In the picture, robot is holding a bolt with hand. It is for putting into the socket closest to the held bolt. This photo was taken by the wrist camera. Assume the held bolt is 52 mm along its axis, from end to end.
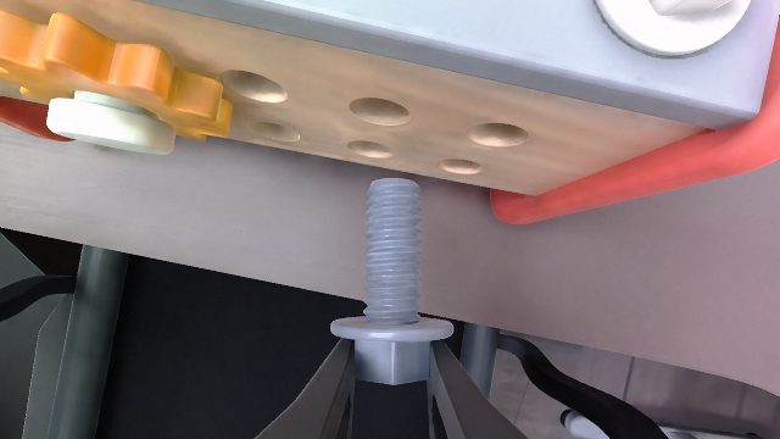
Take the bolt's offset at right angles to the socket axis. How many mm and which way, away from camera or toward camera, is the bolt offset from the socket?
4 mm away from the camera.
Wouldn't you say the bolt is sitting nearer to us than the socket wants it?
No
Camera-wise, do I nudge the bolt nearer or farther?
nearer
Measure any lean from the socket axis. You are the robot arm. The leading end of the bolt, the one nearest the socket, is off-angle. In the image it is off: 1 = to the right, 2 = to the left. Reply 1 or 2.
2
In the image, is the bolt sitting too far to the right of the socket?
Yes
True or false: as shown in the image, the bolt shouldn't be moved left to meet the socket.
False
